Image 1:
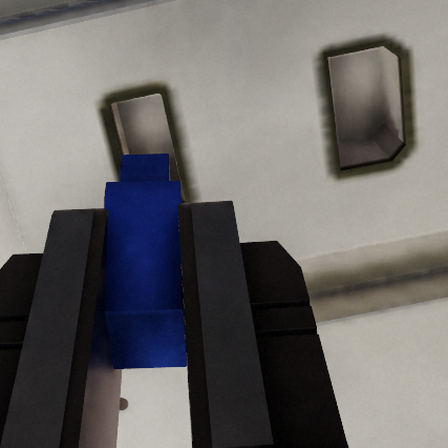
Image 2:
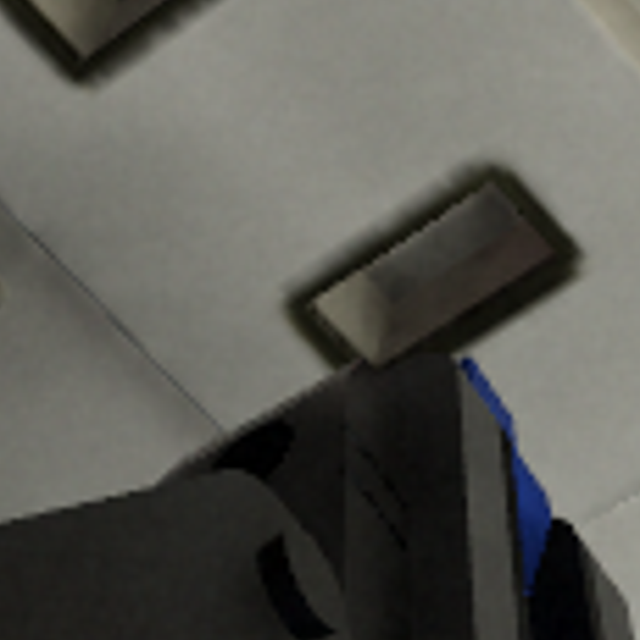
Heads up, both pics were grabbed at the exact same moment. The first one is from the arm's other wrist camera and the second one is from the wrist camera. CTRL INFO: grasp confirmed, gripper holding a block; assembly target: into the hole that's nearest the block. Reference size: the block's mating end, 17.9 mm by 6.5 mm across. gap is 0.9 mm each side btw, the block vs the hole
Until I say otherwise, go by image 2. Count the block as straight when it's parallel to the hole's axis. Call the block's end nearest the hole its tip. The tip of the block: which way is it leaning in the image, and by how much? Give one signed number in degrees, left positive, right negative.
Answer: 9°

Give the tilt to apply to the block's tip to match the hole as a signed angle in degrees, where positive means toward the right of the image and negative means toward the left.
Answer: +9°

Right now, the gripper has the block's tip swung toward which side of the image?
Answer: Left

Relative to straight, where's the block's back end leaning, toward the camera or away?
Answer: It's leaning toward the camera.

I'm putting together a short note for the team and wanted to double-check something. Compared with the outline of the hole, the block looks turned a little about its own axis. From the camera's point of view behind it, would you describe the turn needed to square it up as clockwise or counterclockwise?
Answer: Counterclockwise

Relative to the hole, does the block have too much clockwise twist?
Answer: Yes.

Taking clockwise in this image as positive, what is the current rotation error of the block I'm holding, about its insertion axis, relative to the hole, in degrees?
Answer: +8°
